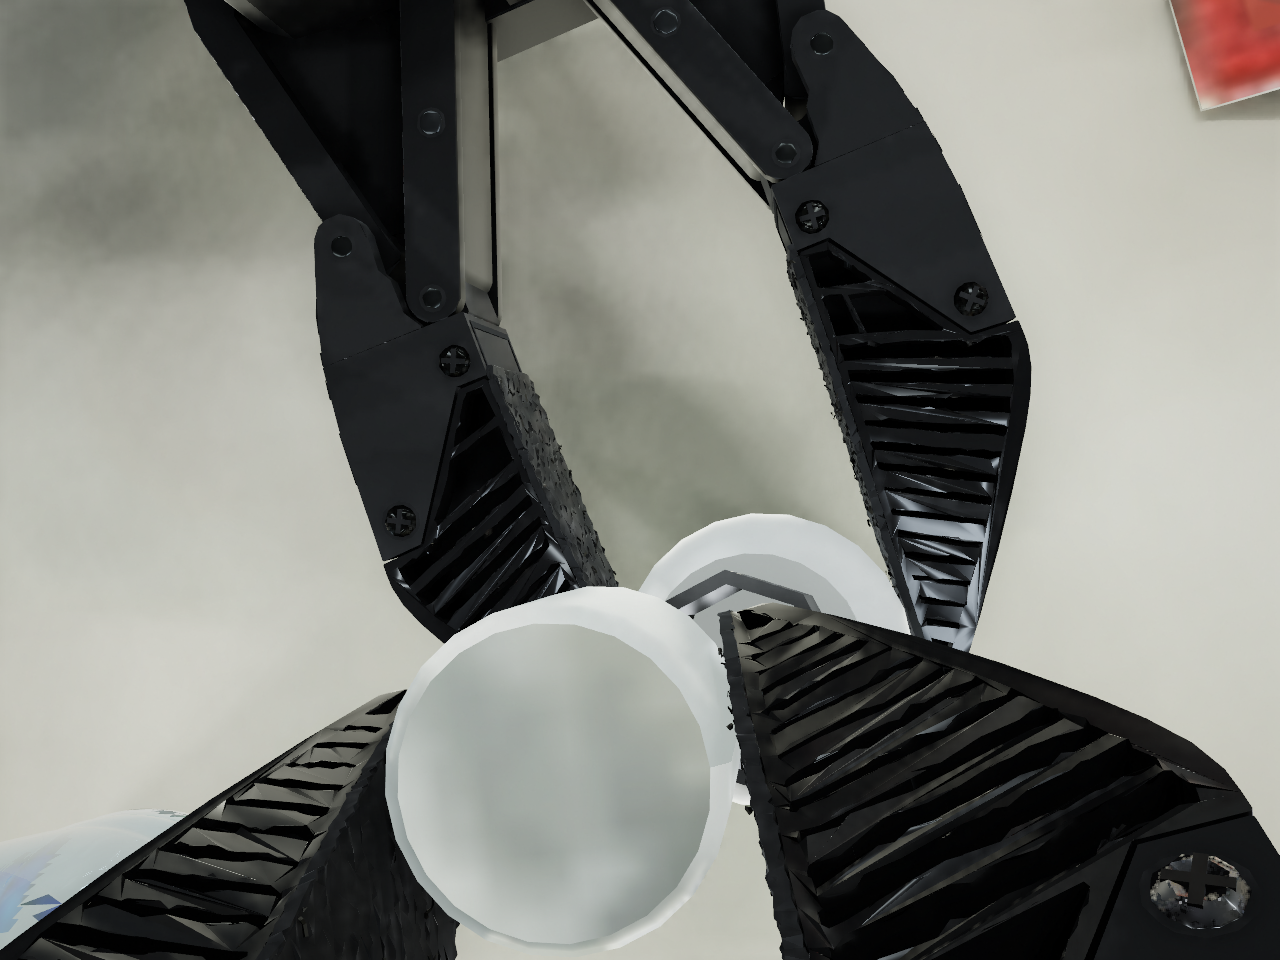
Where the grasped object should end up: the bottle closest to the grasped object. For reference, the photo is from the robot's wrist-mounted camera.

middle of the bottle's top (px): (734, 676)
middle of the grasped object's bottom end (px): (603, 726)
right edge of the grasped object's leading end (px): (743, 727)
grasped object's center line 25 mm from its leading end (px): (555, 779)
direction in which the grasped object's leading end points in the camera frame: [0.12, 0.04, 0.99]
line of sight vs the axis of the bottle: 7 degrees
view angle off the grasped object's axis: 12 degrees

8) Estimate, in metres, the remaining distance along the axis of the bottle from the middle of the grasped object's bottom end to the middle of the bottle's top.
Unclear when looking along the axis: probably 0.000 to 0.013 m. A look from the side would help.
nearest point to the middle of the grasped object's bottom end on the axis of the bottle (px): (724, 681)
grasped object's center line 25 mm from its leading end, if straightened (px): (536, 757)
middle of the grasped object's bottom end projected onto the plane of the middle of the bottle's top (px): (620, 717)

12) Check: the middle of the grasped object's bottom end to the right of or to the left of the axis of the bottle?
left

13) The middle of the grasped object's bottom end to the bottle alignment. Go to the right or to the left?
right

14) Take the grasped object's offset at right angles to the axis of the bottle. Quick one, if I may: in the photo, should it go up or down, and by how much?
Up, 4 mm

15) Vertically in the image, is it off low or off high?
Low

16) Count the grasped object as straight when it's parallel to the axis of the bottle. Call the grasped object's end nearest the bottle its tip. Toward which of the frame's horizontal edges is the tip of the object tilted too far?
Toward the top edge

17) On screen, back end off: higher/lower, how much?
Lower, 4°
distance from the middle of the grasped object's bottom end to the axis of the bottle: 0.013 m
